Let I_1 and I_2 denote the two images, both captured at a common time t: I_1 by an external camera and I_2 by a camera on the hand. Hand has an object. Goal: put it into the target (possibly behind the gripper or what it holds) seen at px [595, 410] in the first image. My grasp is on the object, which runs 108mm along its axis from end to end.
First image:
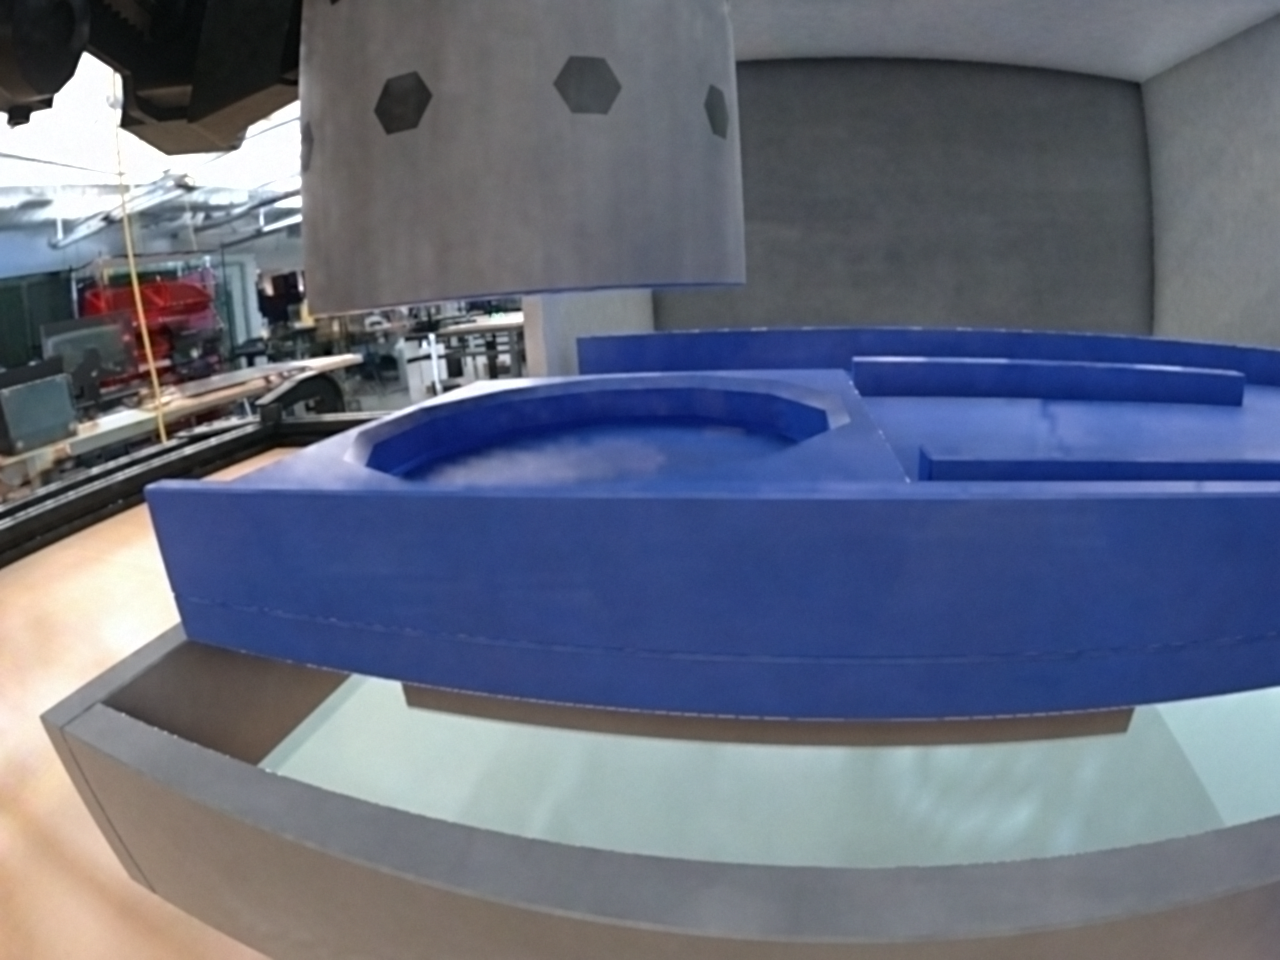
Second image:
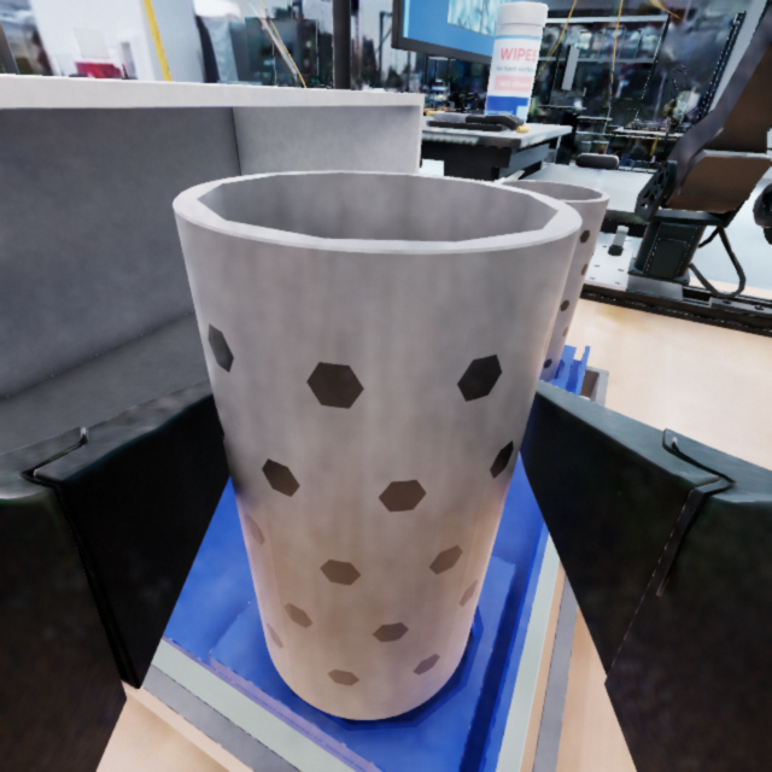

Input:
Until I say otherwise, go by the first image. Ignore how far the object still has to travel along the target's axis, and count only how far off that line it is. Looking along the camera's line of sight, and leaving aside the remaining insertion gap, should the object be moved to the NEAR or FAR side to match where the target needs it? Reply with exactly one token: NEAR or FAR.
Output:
NEAR

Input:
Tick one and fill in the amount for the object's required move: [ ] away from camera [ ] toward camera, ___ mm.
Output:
Toward camera, 2 mm

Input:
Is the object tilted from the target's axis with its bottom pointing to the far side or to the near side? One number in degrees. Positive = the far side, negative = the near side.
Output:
0

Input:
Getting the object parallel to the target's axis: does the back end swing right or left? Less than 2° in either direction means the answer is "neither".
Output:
neither

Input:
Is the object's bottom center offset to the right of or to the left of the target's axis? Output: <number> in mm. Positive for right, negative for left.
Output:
-8
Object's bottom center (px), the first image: (526, 295)
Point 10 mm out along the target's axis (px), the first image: (589, 337)
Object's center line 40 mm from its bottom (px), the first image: (515, 18)
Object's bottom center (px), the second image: (368, 600)
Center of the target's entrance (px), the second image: (377, 605)
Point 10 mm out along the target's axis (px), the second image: (378, 587)
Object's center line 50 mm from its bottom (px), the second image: (371, 474)
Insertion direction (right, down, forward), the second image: [-0.04, 0.83, 0.56]
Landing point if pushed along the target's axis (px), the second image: (367, 629)
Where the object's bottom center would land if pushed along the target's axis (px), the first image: (537, 413)

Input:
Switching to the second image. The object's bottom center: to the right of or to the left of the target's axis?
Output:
Left

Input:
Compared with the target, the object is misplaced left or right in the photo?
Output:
Left
